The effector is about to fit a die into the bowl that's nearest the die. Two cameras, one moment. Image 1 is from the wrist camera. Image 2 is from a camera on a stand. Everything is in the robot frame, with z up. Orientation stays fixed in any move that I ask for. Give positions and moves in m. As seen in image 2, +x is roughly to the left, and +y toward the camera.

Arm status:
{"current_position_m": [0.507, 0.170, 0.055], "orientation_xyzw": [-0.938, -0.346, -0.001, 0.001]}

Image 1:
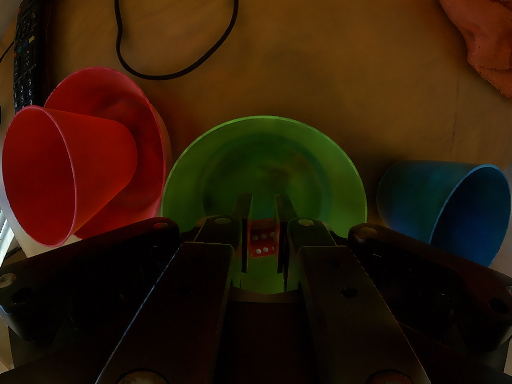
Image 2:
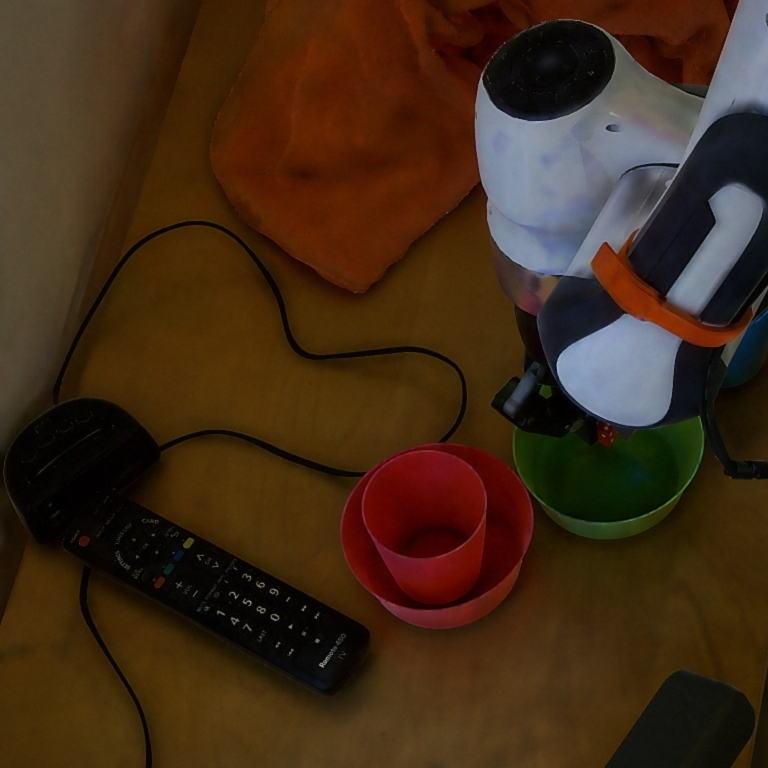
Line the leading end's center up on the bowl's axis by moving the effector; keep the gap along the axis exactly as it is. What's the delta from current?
[-0.001, 0.001, 0.000]
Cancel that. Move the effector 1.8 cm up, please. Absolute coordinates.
[0.507, 0.170, 0.073]
